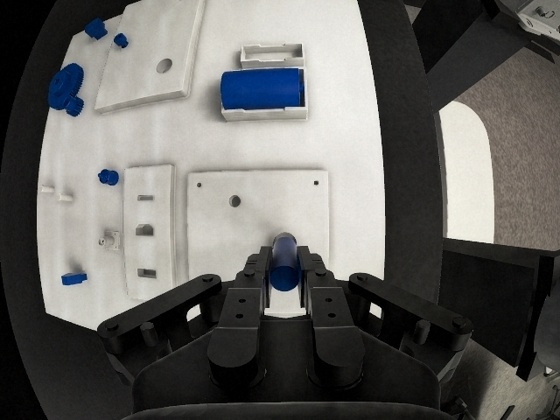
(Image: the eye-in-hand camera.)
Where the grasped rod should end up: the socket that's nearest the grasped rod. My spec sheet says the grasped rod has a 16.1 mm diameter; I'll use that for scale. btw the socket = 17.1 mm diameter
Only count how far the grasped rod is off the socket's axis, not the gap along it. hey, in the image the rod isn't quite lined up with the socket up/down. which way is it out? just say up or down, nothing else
down

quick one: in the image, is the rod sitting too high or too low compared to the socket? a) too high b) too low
b

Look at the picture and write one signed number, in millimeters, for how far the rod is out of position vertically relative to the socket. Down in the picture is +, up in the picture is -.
+1.8 mm

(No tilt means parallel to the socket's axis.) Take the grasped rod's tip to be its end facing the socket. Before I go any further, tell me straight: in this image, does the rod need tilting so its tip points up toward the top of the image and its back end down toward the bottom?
No

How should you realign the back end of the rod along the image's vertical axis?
Tilt it up
